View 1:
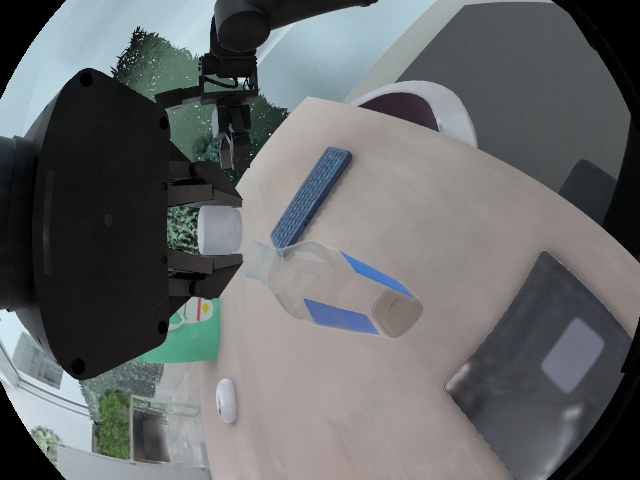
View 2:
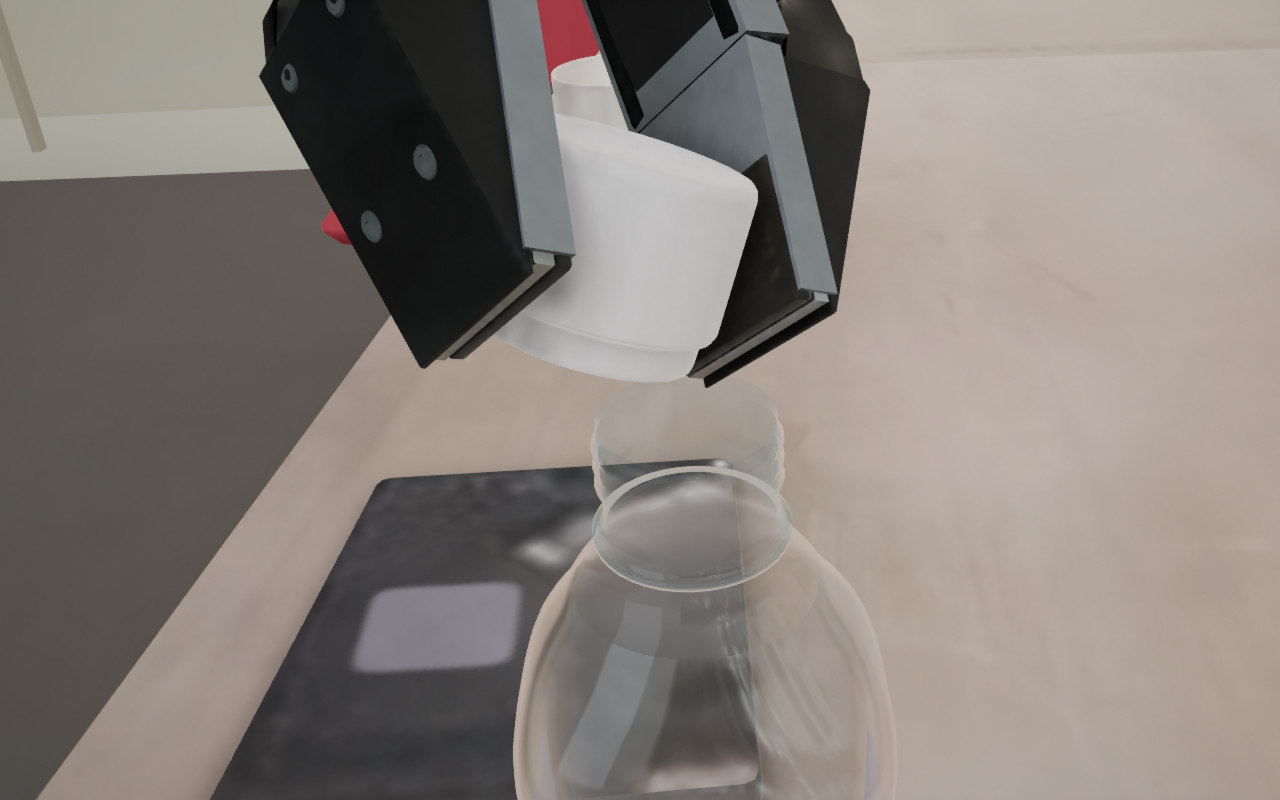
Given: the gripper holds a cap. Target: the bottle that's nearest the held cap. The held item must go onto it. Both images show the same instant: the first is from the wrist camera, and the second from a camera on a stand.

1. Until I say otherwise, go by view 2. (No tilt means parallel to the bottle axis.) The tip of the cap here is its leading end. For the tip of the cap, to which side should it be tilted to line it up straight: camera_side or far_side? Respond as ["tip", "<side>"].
["tip", "far_side"]

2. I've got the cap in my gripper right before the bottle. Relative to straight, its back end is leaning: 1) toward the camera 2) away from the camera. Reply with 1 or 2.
2

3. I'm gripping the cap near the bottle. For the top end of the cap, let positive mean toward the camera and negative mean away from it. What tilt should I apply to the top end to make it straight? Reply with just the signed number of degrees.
9.6

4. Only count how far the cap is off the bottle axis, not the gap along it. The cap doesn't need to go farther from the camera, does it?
Yes, it does.

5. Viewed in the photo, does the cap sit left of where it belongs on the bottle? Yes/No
Yes

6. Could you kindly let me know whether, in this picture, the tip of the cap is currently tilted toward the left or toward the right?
The tip is tilted toward the left.

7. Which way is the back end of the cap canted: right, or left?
It's canted right.
